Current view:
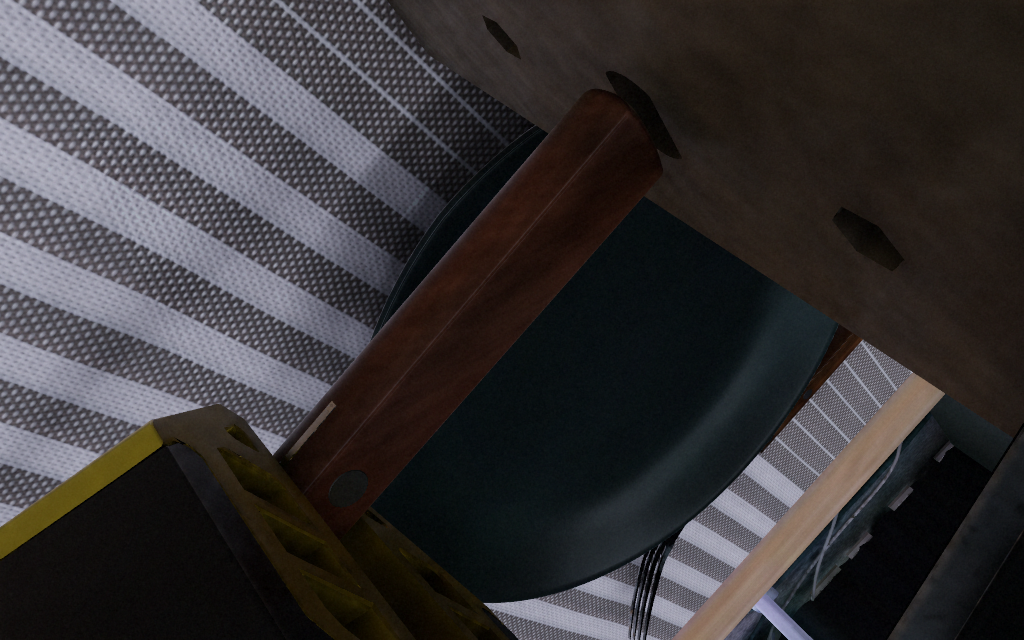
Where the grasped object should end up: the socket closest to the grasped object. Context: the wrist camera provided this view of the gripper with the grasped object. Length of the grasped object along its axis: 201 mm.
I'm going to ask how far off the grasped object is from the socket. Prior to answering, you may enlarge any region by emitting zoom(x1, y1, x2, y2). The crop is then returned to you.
zoom(260, 0, 800, 540)
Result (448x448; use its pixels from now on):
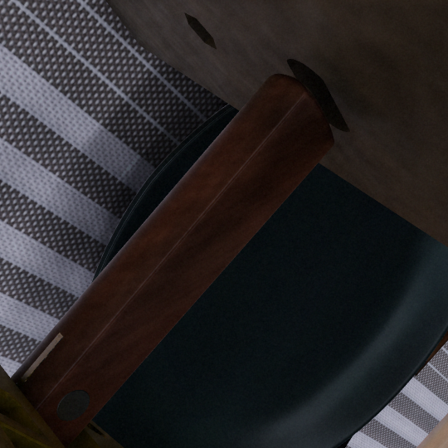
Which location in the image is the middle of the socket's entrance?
[318, 96]
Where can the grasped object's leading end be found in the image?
[310, 100]
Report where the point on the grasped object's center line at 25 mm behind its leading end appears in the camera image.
[215, 212]
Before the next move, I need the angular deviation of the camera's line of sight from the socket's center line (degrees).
74
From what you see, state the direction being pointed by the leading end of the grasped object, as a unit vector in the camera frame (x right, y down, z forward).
[0.64, -0.76, 0.11]
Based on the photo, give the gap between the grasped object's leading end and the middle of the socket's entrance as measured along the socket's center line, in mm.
3.7
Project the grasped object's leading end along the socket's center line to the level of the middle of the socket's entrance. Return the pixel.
[326, 85]
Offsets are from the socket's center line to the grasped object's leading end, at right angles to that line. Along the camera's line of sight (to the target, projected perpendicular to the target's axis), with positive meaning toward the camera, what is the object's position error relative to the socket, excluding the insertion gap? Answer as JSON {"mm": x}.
{"mm": 7.9}
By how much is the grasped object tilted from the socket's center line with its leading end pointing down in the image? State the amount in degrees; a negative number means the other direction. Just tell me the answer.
-4
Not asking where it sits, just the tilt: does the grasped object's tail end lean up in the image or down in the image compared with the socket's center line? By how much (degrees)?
4° down
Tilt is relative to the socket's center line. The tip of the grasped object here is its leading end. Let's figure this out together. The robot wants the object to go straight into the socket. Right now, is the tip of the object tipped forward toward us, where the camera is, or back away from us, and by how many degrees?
Back away from us, 6 degrees.
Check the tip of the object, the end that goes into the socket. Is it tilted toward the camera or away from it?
Away from it
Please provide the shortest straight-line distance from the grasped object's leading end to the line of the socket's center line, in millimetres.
7.9
